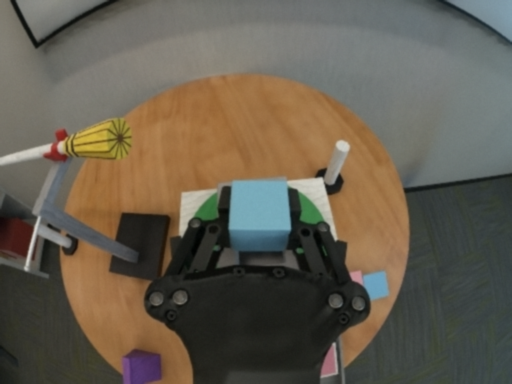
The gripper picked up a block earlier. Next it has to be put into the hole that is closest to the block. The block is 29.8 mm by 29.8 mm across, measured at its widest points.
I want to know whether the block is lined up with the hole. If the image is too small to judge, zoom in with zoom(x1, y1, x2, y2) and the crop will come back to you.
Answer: zoom(190, 170, 310, 290)
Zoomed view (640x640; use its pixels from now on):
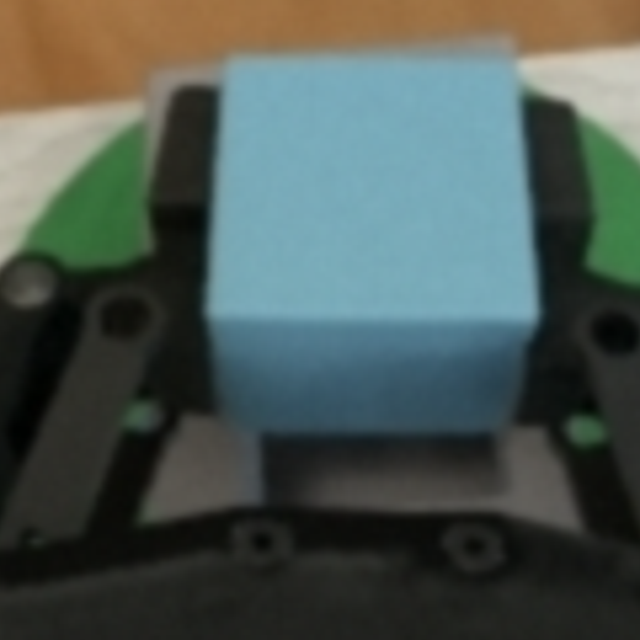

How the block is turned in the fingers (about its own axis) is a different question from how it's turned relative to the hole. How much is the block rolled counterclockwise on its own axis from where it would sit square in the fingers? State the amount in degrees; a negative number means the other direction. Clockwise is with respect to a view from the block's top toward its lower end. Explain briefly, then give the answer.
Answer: Across its lower end, its midline runs from (235, 314) to (492, 315)
Square in the fingers, that would run from (235, 311) to (492, 318)
So it's rolled about 2° counterclockwise
Answer: 2

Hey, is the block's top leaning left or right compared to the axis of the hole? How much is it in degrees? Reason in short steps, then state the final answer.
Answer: Lower end at (364, 315)
20 mm back along its center line: (369, 228)
If it were straight, that would be at (353, 252)
The difference has a component of 20.0 px right
At about 9.95 px/mm, that's 20.0 / 9.95 = 2.0 mm
Its top leans asin(2.0 / 20) = 6° that way, so its lower end points left
Answer: 6° right

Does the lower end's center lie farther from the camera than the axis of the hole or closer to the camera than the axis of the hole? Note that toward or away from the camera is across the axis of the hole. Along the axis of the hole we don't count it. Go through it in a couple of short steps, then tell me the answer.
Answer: Lower end at (364, 315), hole at (367, 381)
Gap along the axis ≈ 5.7 mm
Pushed straight in, it lands at (366, 330)
Its miss has a component of 50.4 px farther from the camera
Scale that way ≈ 7.99 px/mm
Offset = 50.4 / 7.99 = 6.3 mm
Answer: Farther

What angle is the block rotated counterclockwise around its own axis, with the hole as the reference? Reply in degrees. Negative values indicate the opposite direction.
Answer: -4

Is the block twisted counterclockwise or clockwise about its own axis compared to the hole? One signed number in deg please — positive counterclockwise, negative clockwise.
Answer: -4

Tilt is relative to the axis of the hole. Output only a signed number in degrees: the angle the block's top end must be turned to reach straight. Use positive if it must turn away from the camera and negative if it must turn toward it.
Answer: -7

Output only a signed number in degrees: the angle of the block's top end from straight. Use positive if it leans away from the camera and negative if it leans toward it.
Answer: 7

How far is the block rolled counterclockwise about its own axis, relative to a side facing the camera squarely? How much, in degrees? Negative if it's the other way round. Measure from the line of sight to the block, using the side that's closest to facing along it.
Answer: 3
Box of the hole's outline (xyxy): [232, 248, 512, 519]
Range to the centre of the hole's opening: 14.1 cm
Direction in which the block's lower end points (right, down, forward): [-0.01, 0.58, 0.81]
